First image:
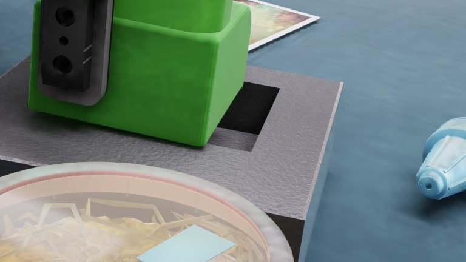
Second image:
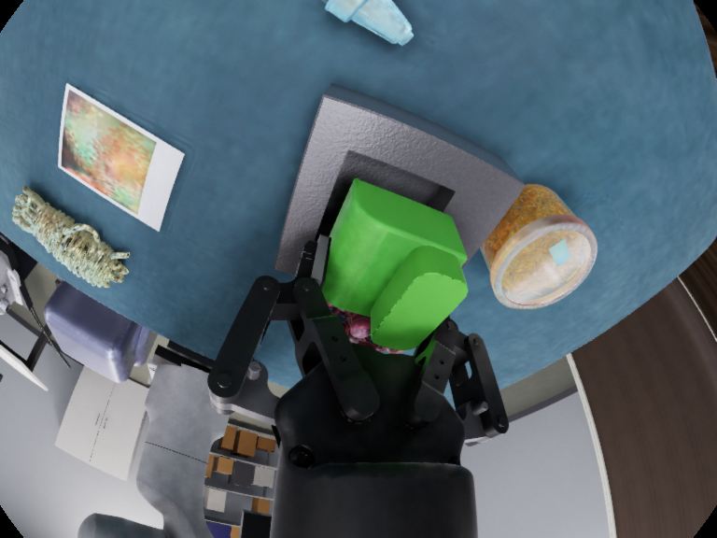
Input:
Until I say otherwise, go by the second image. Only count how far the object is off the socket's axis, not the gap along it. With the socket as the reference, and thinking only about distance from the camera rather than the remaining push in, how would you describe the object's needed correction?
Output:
Closer to the camera

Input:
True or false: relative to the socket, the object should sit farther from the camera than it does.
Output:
False
